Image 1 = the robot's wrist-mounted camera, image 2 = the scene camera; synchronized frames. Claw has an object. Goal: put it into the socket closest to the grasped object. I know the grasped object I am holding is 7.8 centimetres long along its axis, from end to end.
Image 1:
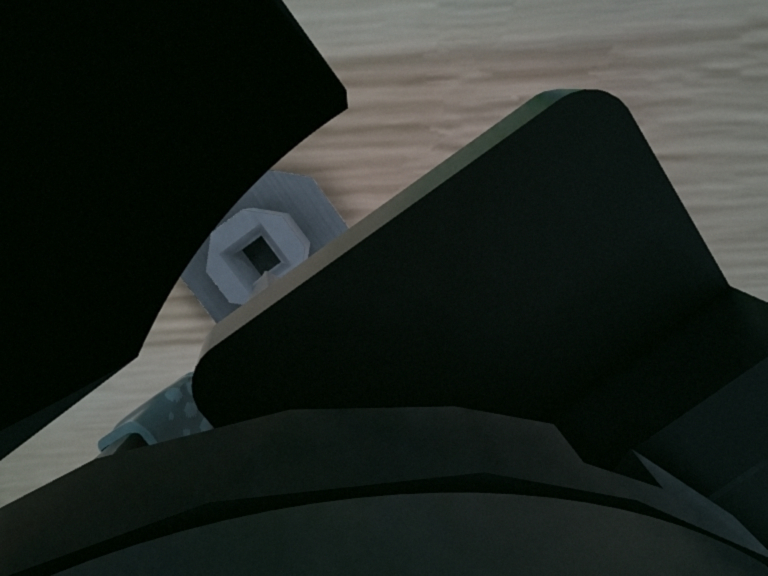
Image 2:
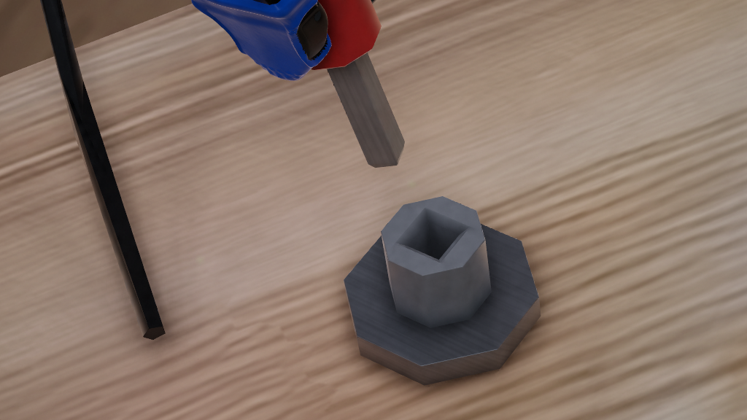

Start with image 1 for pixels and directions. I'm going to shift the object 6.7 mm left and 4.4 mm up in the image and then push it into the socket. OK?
No. Swing the object's rear end 9 degrees left and 13 degrees up in the image, pivoting on its leading end. Roll it 22 degrees clockwise, as seen from its rear end. Then make that move, and guide it straight in.
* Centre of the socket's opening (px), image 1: x=255, y=259
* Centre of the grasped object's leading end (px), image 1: x=271, y=289
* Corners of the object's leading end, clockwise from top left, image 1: x=265, y=268, x=293, y=283, x=276, y=310, x=248, y=295
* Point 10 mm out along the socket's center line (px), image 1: x=250, y=263
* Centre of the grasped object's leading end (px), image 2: x=389, y=159
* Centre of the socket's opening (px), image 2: x=432, y=234
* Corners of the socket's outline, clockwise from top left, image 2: x=425, y=209, x=466, y=227, x=439, y=260, x=398, y=242
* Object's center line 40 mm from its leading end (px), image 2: x=331, y=24
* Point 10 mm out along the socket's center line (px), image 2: x=428, y=207
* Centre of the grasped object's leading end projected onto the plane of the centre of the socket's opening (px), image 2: x=400, y=231
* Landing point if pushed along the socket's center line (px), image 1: x=282, y=276
